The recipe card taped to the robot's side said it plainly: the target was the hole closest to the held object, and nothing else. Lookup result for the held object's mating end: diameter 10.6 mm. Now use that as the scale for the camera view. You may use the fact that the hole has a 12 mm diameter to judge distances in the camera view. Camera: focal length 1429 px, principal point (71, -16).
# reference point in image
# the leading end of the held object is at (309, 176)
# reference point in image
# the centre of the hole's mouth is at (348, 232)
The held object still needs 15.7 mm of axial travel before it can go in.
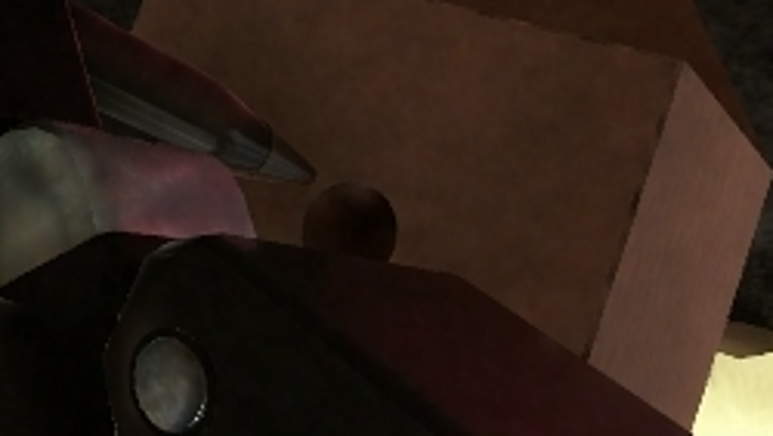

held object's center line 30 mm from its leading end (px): (111, 82)
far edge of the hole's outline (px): (306, 212)
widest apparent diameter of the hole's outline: 103 px
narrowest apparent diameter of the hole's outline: 95 px
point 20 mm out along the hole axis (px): (276, 201)
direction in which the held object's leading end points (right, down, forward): [0.74, 0.38, 0.56]
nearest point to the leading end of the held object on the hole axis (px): (292, 208)
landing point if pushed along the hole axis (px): (364, 202)

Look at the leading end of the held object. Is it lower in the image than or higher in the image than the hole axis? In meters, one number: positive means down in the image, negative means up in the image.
-0.0039

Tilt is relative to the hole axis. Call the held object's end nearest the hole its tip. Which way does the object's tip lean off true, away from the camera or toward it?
Toward
